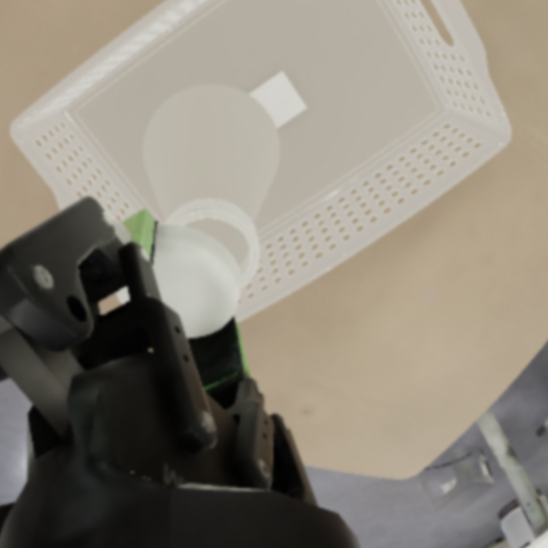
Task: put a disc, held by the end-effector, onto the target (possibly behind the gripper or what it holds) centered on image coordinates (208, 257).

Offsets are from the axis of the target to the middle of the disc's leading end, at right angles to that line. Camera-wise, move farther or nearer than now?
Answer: Nearer
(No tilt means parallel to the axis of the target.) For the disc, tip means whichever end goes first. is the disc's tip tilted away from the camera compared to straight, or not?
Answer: no
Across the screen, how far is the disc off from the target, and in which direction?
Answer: 11.4 mm to the left
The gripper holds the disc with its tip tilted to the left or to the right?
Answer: The tip is tilted to the right.
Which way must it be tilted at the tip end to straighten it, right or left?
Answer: left
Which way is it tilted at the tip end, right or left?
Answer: right
